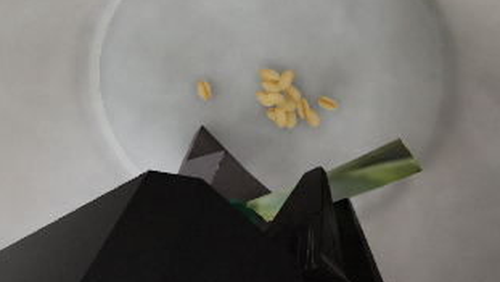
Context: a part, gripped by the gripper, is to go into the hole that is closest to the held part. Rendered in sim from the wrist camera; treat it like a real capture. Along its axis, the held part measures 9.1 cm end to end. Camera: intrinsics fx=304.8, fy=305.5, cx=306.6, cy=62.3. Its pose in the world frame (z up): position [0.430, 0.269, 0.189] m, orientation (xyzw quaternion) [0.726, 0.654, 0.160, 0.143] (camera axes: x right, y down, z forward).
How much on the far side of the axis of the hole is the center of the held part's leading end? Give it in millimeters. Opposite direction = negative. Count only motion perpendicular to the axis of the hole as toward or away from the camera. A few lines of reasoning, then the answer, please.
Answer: Leading end at (256, 210), hole at (243, 214)
Gap along the axis ≈ 1.4 mm
Pushed straight in, it lands at (254, 210)
Its miss has a component of 12.0 px further from the camera
Scale that way ≈ 1.27 px/mm
Offset = 12.0 / 1.27 = 9.4 mm
Final answer: 9.4

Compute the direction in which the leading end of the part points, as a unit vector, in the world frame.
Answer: [0.47, -0.87, -0.14]

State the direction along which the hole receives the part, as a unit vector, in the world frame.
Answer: [0.40, -0.87, -0.31]

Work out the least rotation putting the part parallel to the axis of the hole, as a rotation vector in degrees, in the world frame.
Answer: [8, 5, -3]

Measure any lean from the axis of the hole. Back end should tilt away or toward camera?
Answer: toward

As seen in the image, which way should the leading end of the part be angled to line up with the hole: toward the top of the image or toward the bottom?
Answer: top

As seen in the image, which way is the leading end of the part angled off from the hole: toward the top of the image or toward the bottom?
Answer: bottom
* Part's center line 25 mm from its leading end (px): (293, 196)
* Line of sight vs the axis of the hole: 47°
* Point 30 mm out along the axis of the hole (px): (289, 208)
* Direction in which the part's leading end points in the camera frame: [-0.83, 0.45, 0.32]
